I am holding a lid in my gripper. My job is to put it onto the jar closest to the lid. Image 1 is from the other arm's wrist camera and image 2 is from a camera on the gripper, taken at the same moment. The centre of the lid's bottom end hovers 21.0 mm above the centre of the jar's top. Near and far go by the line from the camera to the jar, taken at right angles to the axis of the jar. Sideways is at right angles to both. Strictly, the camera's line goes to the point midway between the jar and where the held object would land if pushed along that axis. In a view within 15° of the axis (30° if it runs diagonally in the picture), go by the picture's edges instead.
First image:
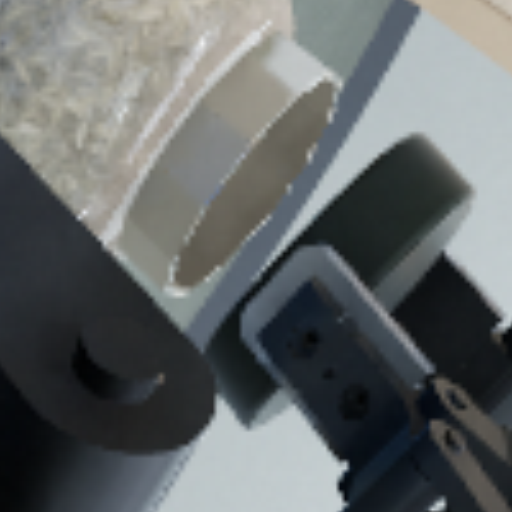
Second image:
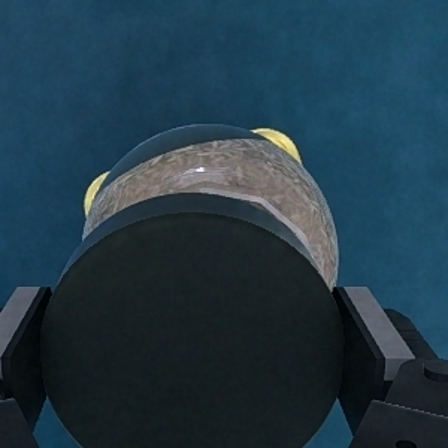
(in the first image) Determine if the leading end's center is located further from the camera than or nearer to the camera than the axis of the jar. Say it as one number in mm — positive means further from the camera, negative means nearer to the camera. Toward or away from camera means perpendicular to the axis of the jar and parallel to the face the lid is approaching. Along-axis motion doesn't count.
-5.6

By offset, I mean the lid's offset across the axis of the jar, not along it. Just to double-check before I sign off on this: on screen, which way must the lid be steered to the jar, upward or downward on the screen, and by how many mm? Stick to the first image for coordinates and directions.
Upward, 2.3 mm

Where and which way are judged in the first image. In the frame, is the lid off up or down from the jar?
down

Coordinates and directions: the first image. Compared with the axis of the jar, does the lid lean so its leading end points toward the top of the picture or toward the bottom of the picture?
Up
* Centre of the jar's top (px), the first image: (257, 187)
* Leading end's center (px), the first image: (312, 251)
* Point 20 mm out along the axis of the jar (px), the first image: (319, 242)
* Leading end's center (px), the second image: (190, 323)
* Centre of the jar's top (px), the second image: (213, 295)
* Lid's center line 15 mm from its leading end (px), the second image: (191, 353)
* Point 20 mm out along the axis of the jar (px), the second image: (216, 318)
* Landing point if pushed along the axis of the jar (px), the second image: (190, 298)
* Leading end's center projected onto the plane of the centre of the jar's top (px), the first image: (246, 192)
